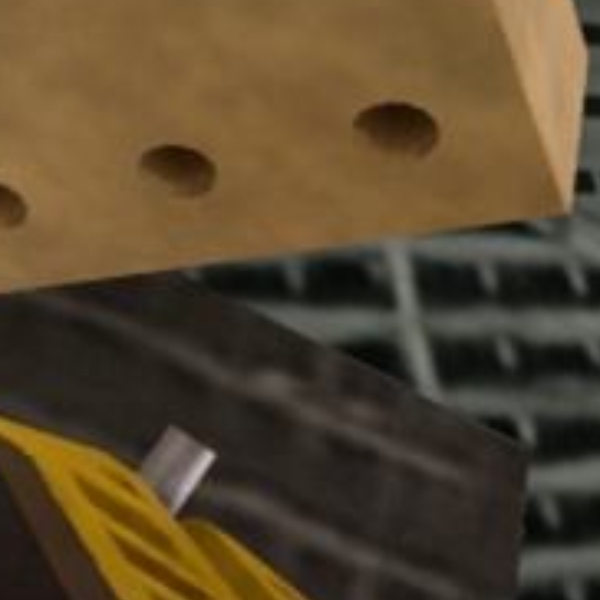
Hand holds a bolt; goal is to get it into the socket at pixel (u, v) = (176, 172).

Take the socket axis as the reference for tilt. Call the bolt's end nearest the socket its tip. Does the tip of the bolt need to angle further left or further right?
Further left
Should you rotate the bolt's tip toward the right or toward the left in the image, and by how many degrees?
Toward the left, 21°
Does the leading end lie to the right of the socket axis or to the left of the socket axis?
right
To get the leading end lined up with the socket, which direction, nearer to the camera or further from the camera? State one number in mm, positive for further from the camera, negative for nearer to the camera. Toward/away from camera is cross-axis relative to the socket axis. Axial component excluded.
-8
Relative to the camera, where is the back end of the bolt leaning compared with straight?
Away from the camera
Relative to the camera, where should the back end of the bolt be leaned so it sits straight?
Toward the camera
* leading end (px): (193, 440)
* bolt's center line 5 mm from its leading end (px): (163, 483)
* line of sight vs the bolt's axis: 88°
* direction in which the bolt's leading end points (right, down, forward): [0.56, -0.83, -0.08]
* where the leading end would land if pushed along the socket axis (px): (238, 241)
